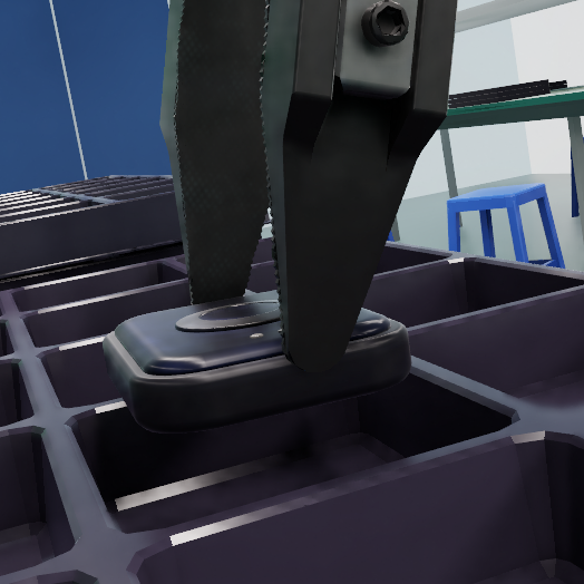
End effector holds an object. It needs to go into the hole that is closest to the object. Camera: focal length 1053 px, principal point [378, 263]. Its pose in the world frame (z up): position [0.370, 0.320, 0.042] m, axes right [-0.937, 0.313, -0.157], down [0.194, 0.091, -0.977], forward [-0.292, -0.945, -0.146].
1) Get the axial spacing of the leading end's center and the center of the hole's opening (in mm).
7
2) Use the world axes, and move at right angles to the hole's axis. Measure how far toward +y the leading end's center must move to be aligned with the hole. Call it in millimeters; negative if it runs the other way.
-2
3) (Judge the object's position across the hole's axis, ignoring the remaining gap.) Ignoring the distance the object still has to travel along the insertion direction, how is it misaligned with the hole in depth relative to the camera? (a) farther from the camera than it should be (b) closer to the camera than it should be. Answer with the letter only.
b
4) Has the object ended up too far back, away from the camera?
No
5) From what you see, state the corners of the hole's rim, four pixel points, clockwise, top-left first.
[63, 416], [357, 344], [533, 419], [117, 540]
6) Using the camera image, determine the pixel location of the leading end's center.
[250, 379]
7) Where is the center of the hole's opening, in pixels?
[267, 417]
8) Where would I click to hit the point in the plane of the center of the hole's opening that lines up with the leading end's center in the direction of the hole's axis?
[258, 423]
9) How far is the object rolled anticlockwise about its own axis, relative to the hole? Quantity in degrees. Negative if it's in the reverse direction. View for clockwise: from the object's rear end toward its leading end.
-1
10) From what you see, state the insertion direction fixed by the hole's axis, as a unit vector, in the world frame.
[0.00, 0.00, -1.00]
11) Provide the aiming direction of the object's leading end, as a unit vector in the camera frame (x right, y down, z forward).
[0.13, 0.98, 0.13]
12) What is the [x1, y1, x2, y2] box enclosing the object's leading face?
[110, 336, 408, 439]
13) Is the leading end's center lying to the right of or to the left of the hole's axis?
left
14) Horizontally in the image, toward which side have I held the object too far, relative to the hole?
The left.
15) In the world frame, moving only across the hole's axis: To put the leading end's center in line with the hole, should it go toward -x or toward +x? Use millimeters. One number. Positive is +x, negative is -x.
-2
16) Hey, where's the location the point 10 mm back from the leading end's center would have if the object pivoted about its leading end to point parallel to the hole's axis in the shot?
[239, 316]
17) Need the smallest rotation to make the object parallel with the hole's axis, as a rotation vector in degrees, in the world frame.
[0, 2, 0]
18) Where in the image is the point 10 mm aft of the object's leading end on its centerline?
[241, 315]
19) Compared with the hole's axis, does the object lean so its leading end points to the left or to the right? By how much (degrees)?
2° left
